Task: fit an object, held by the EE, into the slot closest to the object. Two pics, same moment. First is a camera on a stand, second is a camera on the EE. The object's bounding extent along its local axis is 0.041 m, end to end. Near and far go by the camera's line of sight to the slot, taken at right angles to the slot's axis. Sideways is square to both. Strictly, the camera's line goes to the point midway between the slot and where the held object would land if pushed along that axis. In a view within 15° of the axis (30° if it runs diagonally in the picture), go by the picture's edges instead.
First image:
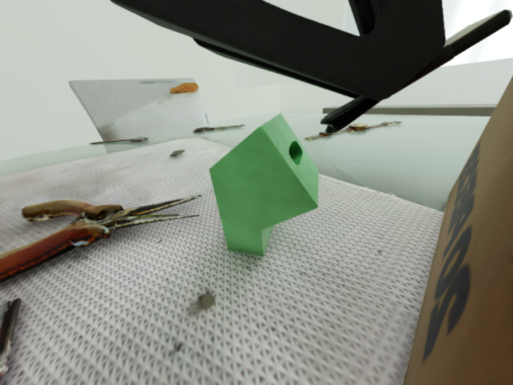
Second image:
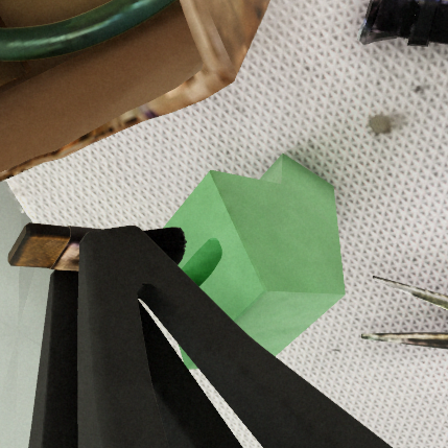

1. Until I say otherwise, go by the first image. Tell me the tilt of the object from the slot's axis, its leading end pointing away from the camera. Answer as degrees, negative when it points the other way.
-3
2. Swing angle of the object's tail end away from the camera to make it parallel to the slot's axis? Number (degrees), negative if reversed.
-3
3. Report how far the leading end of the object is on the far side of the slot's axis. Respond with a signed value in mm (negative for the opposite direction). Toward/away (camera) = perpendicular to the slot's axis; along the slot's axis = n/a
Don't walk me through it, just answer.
-11
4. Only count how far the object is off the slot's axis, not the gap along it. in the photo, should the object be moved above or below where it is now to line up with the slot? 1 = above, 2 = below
2
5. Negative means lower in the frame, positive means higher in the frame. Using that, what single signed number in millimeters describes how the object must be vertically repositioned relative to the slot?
-2 mm
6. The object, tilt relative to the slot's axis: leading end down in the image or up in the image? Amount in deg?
up, 1 degree
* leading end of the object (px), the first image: (322, 127)
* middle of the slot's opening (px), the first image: (296, 151)
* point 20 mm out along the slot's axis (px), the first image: (340, 123)
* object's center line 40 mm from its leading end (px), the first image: (484, 25)
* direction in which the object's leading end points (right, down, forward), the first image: [-0.76, 0.41, 0.50]
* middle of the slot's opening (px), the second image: (197, 269)
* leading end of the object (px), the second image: (177, 257)
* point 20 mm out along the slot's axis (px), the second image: (136, 265)
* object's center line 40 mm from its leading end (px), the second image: (20, 244)
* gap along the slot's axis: 15 mm
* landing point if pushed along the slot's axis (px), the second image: (222, 261)
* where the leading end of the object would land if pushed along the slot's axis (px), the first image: (287, 151)
